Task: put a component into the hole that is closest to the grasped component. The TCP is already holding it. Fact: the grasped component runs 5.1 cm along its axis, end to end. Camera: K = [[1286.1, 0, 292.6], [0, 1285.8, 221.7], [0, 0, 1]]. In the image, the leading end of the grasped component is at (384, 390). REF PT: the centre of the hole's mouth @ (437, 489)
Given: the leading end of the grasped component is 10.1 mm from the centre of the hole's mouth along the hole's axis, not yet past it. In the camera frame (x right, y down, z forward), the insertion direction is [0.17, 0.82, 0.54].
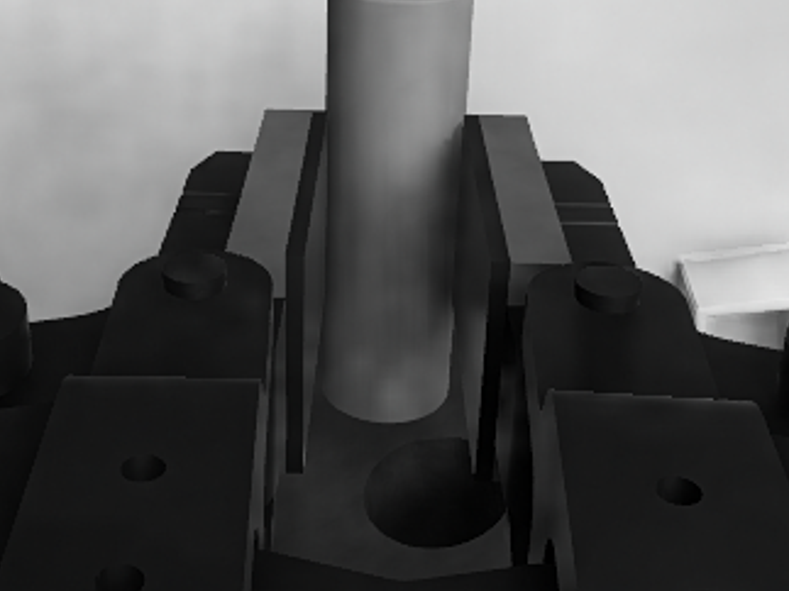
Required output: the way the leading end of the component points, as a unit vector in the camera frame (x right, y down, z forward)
[0.00, 0.90, 0.44]
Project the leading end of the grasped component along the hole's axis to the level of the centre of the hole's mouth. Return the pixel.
(395, 452)
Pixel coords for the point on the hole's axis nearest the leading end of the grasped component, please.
(426, 427)
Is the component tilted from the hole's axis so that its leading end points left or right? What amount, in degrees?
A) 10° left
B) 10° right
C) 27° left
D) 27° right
A
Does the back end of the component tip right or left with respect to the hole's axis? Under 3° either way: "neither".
Right
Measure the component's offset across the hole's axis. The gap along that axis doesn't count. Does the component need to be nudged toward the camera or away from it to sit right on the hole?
Toward it
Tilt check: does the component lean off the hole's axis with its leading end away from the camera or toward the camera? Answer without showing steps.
Toward
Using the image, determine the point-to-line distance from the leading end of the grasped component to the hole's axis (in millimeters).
8.5 mm
